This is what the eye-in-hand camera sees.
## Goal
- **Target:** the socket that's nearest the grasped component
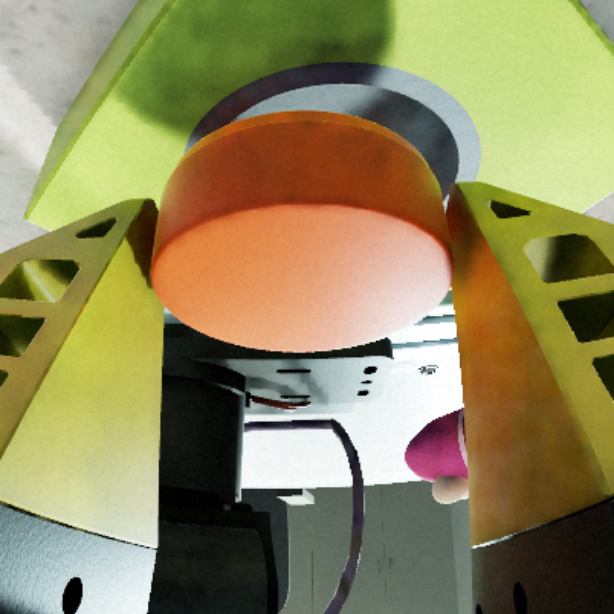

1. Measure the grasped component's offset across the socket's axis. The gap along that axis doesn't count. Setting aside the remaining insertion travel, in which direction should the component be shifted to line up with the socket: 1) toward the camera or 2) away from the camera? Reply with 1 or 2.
2
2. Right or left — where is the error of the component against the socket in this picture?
Left
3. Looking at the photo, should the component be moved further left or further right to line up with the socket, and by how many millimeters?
Further right, 7 mm
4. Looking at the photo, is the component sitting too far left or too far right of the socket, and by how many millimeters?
Too far left, 7 mm
